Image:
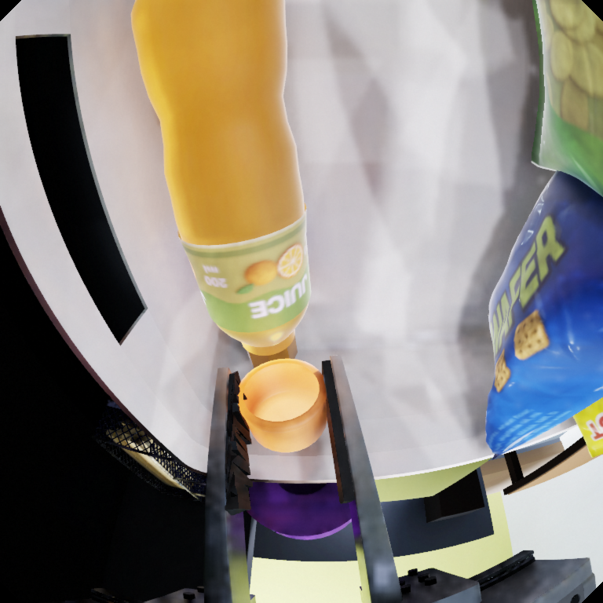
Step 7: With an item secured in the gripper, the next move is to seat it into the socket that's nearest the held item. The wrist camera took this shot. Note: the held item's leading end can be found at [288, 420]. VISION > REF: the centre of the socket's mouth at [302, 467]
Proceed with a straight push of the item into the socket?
No. Tilt the item's back end 7° nearer to the camera, pivoting on its leading end. Move the item 2.2 mm nearer to the camera. Then guide it straight in.
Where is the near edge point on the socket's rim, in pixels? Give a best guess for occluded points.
[309, 494]
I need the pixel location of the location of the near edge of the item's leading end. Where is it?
[296, 453]
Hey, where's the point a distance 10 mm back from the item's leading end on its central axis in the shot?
[284, 405]
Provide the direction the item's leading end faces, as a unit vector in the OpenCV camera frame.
[0.11, 0.84, 0.53]
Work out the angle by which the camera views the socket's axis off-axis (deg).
19
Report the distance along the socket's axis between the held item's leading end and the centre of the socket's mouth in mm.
53.4 mm
